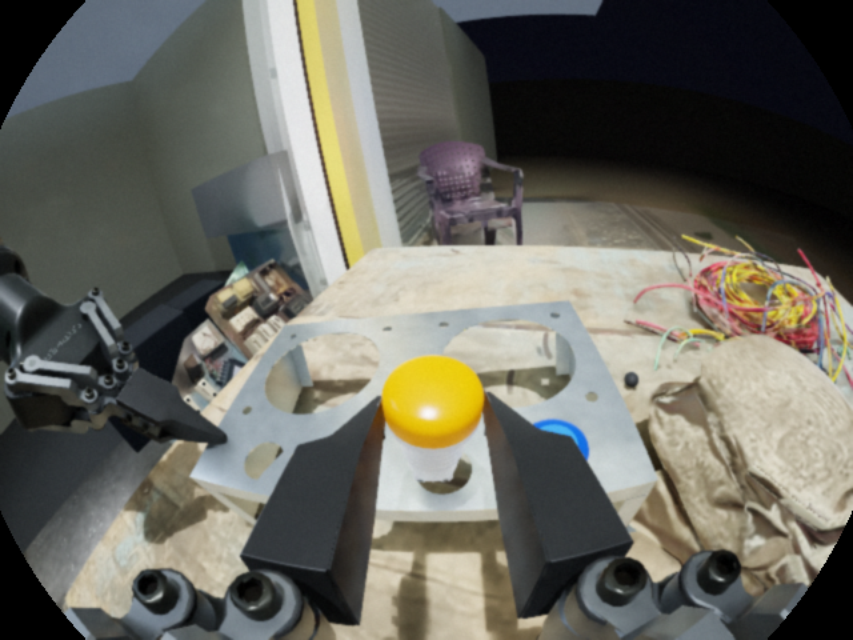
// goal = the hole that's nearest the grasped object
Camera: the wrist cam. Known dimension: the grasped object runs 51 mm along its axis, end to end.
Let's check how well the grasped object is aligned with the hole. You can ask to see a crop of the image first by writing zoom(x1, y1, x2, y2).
zoom(390, 370, 550, 530)
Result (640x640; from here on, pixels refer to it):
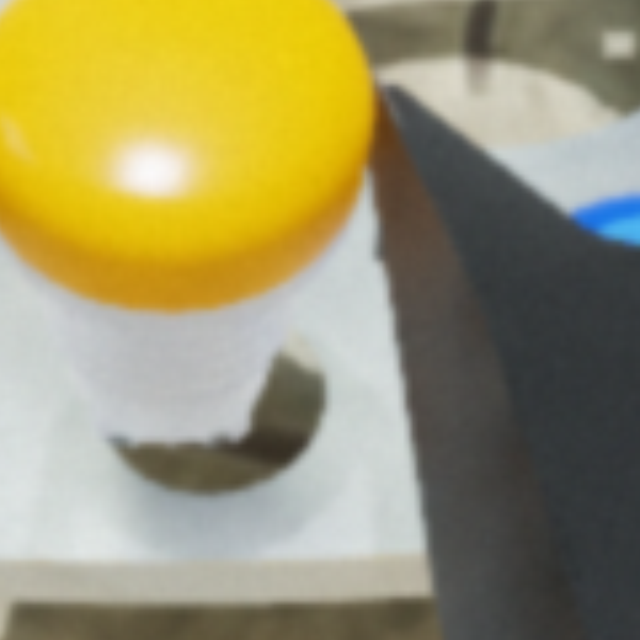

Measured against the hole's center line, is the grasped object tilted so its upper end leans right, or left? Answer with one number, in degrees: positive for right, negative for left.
+6.2

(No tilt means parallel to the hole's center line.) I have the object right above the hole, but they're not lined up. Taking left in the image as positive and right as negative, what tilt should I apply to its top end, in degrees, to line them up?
6.2°

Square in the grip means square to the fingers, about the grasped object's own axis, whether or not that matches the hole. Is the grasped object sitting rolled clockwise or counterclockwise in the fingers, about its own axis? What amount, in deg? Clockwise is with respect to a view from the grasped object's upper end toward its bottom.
Clockwise, 0.2°

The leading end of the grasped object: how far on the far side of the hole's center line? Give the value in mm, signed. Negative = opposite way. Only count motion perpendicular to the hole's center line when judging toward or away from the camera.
-0.3

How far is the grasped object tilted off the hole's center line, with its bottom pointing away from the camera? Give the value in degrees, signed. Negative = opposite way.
+6.6

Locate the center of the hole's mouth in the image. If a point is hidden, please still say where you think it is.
(213, 396)

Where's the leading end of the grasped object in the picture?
(169, 396)

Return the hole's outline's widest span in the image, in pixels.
226 px

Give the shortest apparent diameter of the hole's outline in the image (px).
186 px

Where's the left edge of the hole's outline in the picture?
(101, 420)

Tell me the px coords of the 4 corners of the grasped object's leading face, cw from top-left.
(96, 345), (240, 342), (246, 448), (94, 451)

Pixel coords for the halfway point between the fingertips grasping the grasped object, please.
(168, 107)

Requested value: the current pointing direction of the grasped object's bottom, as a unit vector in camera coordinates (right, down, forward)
[0.02, 0.79, 0.61]

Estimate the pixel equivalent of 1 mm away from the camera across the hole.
8.7

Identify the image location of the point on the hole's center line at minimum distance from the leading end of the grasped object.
(210, 385)

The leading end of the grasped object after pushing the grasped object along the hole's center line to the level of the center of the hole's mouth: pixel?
(172, 408)

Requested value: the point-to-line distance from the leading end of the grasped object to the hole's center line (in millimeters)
4.0 mm
